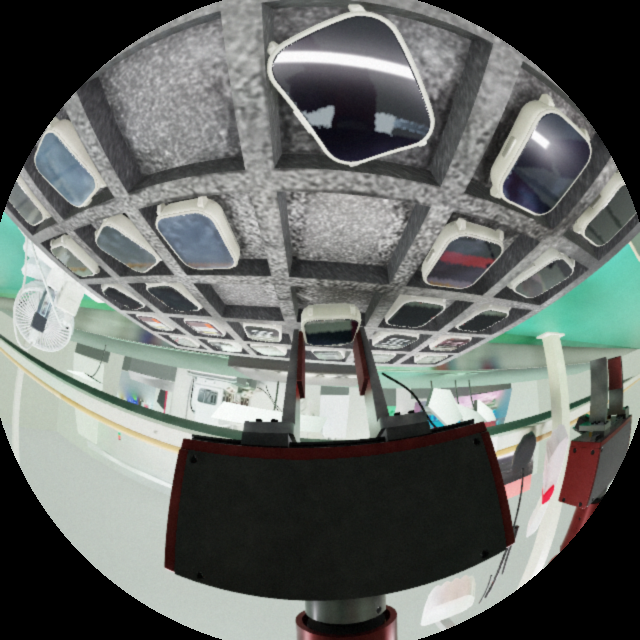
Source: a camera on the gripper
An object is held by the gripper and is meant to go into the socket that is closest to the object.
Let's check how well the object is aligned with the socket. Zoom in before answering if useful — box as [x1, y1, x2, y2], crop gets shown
[200, 180, 420, 400]
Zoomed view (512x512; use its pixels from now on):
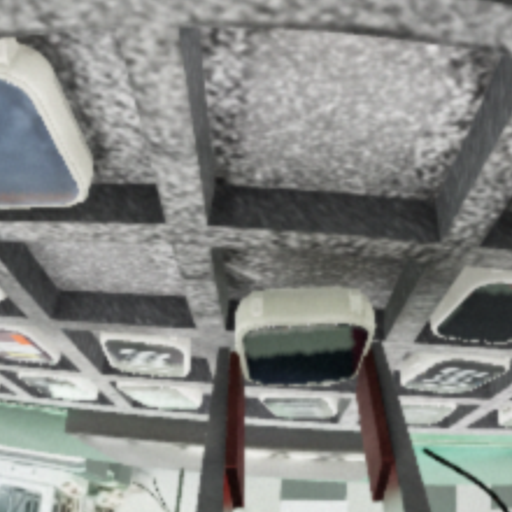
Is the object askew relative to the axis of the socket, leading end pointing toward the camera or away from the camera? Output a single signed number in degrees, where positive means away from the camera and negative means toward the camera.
3
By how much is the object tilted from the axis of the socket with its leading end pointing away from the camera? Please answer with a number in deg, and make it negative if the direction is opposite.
3
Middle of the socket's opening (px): (311, 301)
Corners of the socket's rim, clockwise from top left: (208, 246), (429, 262), (385, 341), (223, 330)
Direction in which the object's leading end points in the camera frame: [-0.03, -0.90, 0.44]
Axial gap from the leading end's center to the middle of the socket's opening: 7.0 mm
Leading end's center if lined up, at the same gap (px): (310, 322)
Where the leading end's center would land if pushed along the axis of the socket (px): (303, 300)
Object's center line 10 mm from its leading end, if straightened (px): (300, 351)
